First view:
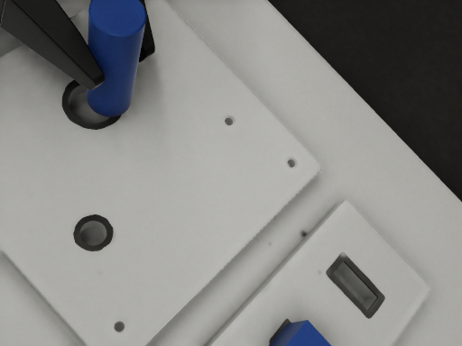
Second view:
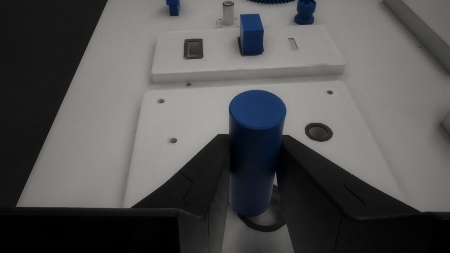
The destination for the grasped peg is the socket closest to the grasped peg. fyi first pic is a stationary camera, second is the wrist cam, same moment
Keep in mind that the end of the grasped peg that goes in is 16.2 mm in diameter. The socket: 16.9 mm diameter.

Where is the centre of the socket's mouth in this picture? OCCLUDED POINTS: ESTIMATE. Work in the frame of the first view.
[92, 102]
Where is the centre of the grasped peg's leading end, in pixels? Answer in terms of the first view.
[109, 98]
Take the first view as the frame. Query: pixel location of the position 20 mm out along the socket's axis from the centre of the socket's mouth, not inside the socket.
[96, 74]
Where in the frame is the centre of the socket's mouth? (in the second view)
[263, 205]
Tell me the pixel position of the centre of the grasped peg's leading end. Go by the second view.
[249, 198]
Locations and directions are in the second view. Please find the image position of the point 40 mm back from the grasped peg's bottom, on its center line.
[255, 130]
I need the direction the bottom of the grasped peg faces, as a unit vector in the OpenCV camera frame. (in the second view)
[0.01, 0.68, 0.73]
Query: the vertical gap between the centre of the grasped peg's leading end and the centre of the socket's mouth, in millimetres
1.4 mm
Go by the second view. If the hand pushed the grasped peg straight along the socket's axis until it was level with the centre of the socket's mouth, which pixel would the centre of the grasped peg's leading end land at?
[249, 200]
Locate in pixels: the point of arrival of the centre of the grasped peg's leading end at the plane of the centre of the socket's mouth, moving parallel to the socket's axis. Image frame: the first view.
[108, 100]
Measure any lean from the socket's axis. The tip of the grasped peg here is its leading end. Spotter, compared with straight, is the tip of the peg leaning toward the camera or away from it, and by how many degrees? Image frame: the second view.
Away from the camera, 2.5°
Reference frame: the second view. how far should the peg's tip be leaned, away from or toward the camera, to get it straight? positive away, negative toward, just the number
-2.5°
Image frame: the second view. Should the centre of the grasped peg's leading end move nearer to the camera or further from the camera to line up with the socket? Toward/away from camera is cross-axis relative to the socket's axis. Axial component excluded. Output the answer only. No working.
nearer
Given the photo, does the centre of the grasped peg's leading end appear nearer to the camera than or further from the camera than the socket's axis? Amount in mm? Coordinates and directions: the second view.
further, 1.6 mm
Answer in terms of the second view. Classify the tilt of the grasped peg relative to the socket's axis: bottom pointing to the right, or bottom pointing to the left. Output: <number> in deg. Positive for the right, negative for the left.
-0.8
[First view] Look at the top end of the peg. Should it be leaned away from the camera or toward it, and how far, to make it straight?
Toward the camera, 1.5 degrees
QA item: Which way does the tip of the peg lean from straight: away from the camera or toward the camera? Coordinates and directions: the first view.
The tip leans 1.5° toward the camera.
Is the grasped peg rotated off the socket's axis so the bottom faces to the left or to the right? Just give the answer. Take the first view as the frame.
right
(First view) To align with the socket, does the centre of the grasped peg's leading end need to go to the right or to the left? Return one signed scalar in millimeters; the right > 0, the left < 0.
-5.6
